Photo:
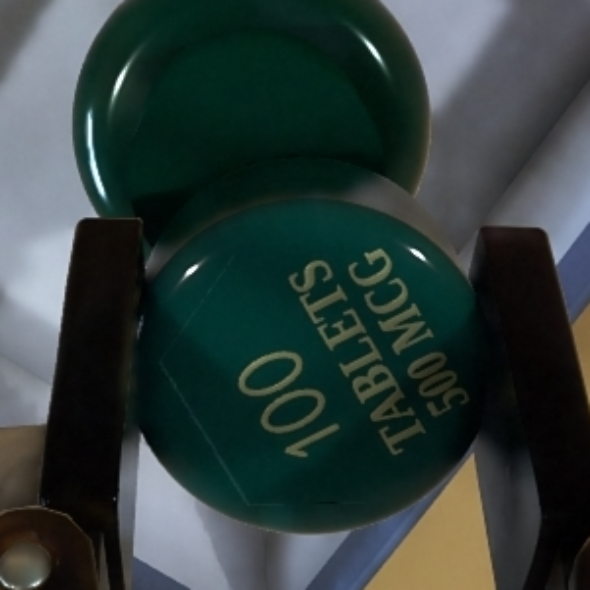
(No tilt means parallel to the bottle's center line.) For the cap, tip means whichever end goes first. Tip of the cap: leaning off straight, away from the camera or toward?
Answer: Toward
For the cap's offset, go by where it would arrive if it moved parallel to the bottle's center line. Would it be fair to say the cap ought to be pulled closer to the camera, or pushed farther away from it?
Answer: pulled
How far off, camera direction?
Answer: 17 mm too far from the camera.
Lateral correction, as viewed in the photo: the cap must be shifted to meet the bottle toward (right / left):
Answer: Left
